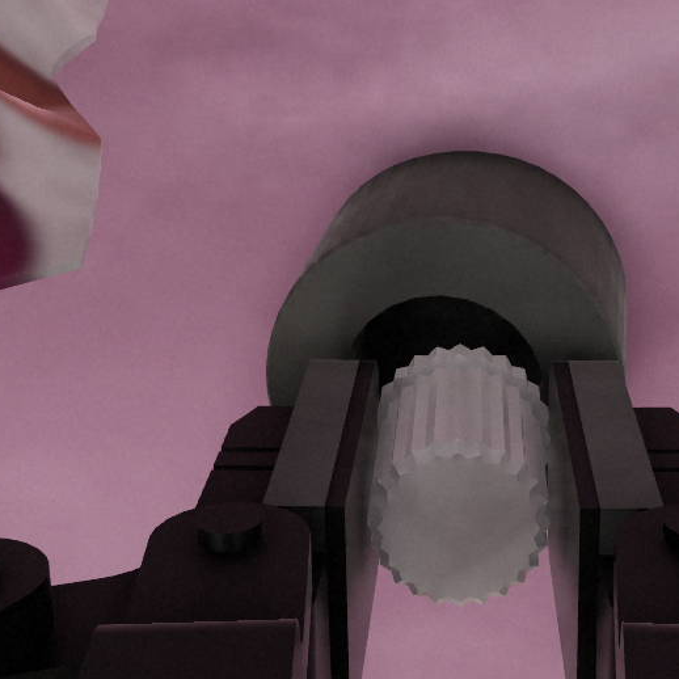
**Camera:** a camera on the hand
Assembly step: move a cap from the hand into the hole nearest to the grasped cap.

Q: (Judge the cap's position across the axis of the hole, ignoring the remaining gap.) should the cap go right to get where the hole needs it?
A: no

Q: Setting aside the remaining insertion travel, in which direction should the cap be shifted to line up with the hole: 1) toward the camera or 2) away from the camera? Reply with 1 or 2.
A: 1

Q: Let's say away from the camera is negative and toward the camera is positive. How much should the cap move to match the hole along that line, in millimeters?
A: +1.4 mm

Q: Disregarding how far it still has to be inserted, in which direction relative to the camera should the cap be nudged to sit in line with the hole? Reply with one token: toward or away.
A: toward

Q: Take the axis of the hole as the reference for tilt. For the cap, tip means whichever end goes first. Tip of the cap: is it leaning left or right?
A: Left.

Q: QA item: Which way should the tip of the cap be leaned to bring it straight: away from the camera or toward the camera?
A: The tip should be leaned 5.4° toward the camera.

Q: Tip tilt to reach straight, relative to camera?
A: 5.4° toward the camera.

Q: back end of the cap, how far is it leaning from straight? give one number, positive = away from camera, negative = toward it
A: -5.4°
